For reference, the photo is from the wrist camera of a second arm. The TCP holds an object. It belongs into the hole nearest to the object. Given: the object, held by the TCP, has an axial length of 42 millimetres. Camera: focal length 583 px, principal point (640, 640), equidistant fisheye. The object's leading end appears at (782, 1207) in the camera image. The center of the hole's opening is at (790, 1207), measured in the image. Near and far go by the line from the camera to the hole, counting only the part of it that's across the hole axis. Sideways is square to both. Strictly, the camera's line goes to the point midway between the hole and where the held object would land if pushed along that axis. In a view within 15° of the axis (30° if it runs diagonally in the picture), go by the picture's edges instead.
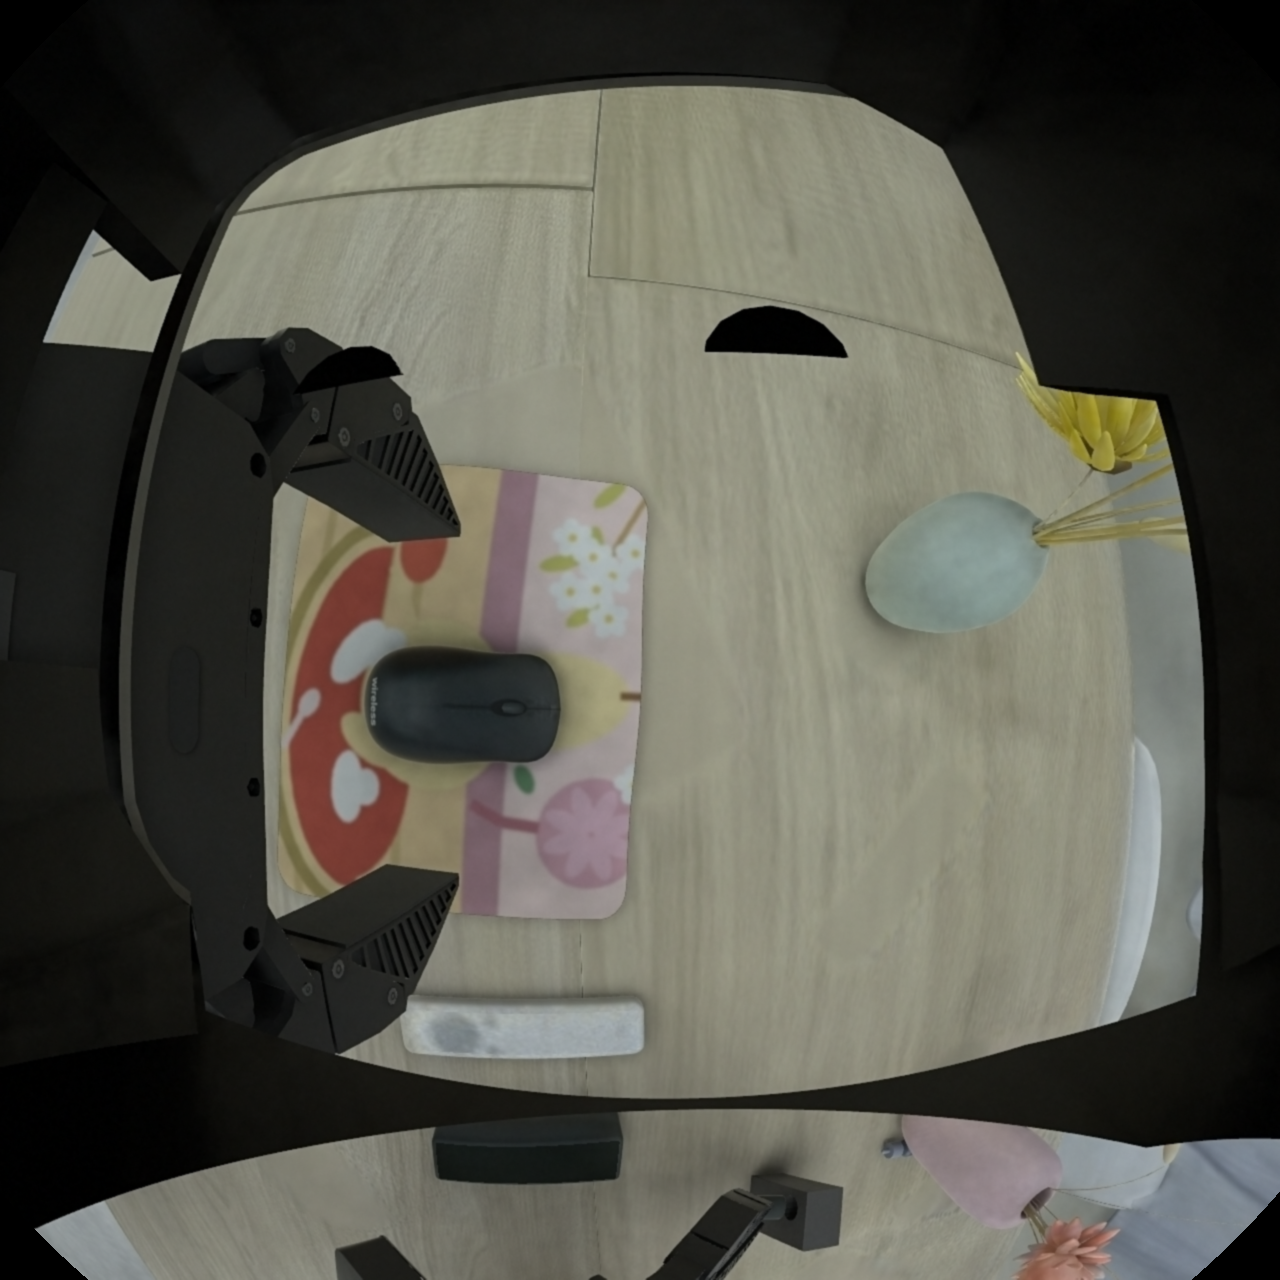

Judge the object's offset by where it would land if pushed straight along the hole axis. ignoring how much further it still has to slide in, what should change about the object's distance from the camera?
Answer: make it farther
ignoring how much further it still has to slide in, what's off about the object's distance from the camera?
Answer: it's too close
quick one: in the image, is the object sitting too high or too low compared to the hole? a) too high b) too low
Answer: a
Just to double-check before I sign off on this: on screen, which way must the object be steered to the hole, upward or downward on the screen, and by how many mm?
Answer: Downward, 1 mm
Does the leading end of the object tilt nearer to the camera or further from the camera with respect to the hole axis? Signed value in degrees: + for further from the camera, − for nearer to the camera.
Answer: -9
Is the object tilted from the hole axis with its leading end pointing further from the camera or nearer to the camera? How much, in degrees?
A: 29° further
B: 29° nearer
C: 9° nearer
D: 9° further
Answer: C
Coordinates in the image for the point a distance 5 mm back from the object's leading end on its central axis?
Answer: (774, 1206)
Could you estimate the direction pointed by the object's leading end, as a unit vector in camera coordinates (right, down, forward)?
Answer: [0.98, 0.20, -0.09]
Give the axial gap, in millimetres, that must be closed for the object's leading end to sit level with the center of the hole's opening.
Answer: 7 mm
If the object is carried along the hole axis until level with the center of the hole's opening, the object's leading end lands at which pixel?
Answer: (792, 1206)
